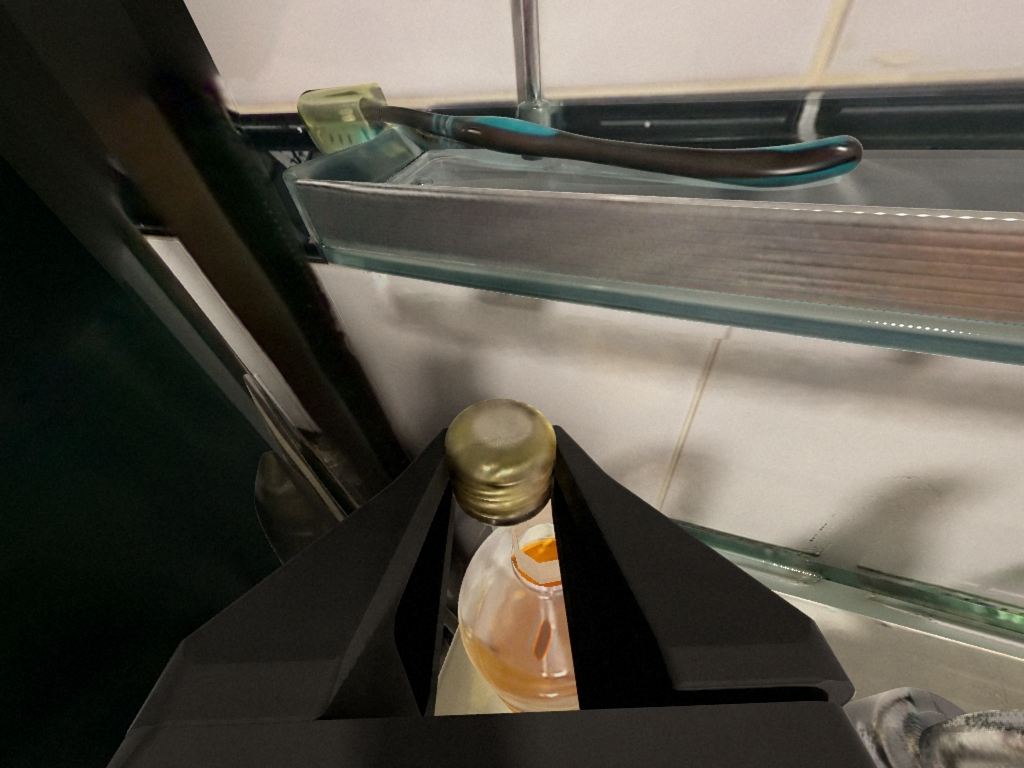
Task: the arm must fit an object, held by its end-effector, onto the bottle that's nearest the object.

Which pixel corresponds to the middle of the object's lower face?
(502, 477)

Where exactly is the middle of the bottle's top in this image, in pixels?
(545, 530)

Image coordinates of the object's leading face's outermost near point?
(508, 526)

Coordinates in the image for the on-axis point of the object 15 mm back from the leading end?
(502, 446)

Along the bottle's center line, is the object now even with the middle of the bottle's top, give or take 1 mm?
No

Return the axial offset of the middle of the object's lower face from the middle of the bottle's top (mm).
30 mm

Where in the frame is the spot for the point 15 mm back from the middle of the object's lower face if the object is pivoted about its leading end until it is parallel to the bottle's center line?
(496, 446)

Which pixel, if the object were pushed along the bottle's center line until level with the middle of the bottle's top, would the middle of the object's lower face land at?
(513, 525)

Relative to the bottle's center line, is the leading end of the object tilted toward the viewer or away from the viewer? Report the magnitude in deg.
Away, 1°

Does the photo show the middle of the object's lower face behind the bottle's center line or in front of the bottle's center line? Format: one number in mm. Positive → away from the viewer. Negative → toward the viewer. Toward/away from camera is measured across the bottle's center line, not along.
4
